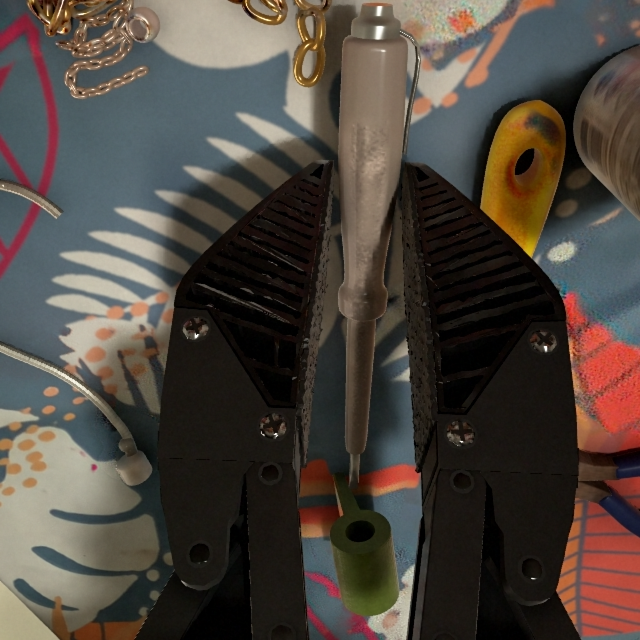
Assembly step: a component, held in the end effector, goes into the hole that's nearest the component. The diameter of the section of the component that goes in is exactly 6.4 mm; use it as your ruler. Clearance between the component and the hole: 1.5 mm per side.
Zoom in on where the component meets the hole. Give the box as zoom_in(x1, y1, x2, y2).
zoom_in(270, 420, 450, 600)
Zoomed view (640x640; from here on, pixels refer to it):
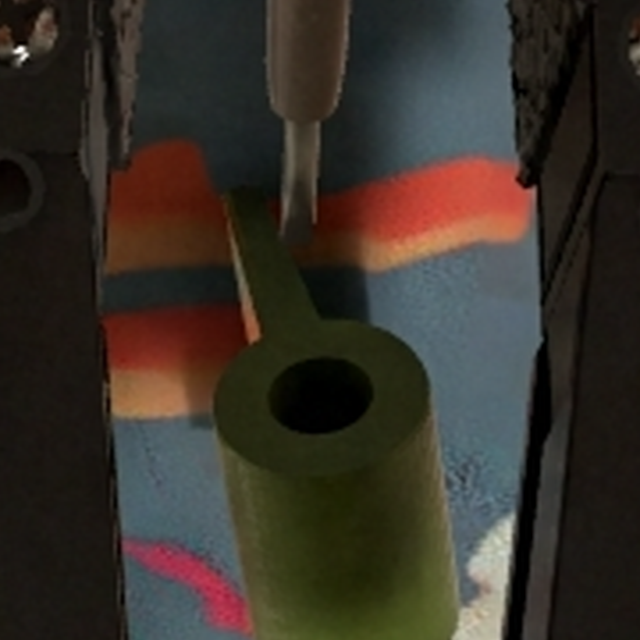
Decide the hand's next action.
Swing the component's back end 9° to the left and 3° away from the viewer, pivoting on its leading end. Move the component 1.8 mm away from the viewer. Then slide it straight in.
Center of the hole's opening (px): [320, 394]
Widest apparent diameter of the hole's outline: 106 px
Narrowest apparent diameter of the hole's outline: 76 px
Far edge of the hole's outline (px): [314, 357]
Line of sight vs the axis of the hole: 47°
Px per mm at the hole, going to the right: 11.4
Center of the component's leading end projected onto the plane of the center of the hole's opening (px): [323, 409]
